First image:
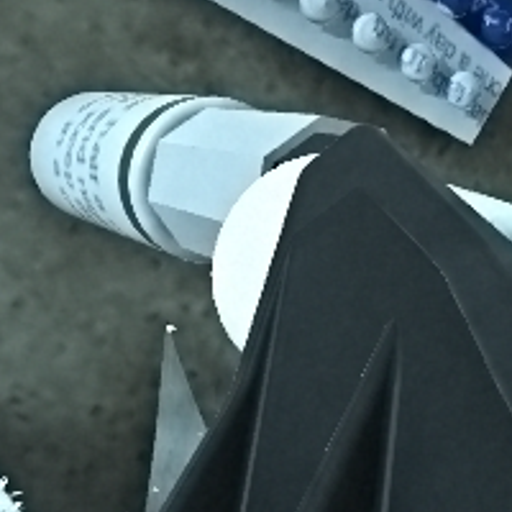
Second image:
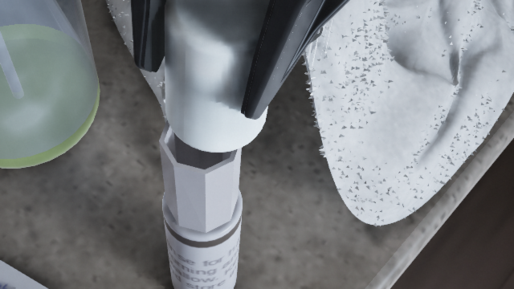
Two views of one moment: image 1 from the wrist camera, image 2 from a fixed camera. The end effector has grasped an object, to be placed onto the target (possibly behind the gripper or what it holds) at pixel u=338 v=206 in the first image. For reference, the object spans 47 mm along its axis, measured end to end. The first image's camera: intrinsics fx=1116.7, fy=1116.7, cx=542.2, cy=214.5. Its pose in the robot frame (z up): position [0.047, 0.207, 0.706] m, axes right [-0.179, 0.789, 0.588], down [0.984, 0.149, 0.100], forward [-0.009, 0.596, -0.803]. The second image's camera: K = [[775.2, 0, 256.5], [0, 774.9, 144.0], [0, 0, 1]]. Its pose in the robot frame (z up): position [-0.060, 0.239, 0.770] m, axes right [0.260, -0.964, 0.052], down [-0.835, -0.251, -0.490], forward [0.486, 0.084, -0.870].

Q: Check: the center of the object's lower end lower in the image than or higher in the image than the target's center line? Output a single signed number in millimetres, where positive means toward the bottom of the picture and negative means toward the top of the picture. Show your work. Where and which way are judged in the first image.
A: Leading end at [320, 263], target at [338, 206]
Gap along the axis ≈ 2.5 mm
Pushed straight on, it lands at [312, 261]
Its miss has a component of 59.3 px toward the bottom of the picture
Scale that way ≈ 7.53 px/mm
Offset = 59.3 / 7.53 = 7.9 mm
Answer: 7.9
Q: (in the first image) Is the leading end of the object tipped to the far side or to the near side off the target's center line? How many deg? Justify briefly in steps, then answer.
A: Leading end at [320, 263]
10 mm back along its center line: [352, 280]
If it were straight, that would be at [354, 274]
The difference has a component of 0.9 px to the near side
At about 7.24 px/mm, that's 0.9 / 7.24 = 0.1 mm
Its tail end leans asin(0.1 / 10) = 1° that way, so its leading end points to the far side
Answer: far side, 1°
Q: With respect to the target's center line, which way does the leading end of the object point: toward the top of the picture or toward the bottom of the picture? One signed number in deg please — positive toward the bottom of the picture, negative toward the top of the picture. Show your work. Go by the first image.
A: Leading end at [320, 263]
10 mm back along its center line: [352, 280]
If it were straight, that would be at [354, 274]
The difference has a component of 6.7 px toward the bottom of the picture
At about 8.14 px/mm, that's 6.7 / 8.14 = 0.8 mm
Its tail end leans asin(0.8 / 10) = 5° that way, so its leading end points toward the top of the picture
Answer: -5
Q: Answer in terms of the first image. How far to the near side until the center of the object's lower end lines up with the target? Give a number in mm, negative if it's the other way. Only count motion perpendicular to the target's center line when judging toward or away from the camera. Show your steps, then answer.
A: The first image: leading end at [320, 263], target at [338, 206]
The second image: leading end at [215, 113], target at [201, 137]
Let g be the gap along the axis, d the offset away from the first image's camera, and s the offset downward in the first image
s ≈ 7.9 mm
In the first image it looks -0.7 mm out along the axis: 0.44 g + 0.89 d - 0.05 s = -0.7
In the second image it looks 4.6 mm across the axis (right is positive): -0.92 d + 0.4 s = 4.6
Solving: g = 2.5 mm, d = -1.6 mm
Answer: -1.6
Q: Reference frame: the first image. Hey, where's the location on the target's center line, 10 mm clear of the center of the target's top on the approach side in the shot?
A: [372, 213]
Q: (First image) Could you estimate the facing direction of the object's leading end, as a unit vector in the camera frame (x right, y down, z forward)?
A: [-0.56, -0.18, 0.81]
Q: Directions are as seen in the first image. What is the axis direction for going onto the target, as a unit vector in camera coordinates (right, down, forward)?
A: [-0.59, -0.10, 0.80]
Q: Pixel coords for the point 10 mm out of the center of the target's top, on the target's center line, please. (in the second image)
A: [200, 120]
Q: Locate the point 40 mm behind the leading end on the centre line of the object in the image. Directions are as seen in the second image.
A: [223, 22]
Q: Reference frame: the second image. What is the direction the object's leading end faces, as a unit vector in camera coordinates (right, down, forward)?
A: [-0.09, 0.55, 0.83]
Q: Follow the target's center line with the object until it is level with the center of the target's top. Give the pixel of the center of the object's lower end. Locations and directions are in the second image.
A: [215, 118]
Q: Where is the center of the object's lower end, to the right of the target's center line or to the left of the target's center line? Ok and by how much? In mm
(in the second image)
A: right, 4.5 mm
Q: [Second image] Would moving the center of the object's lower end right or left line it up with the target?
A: left
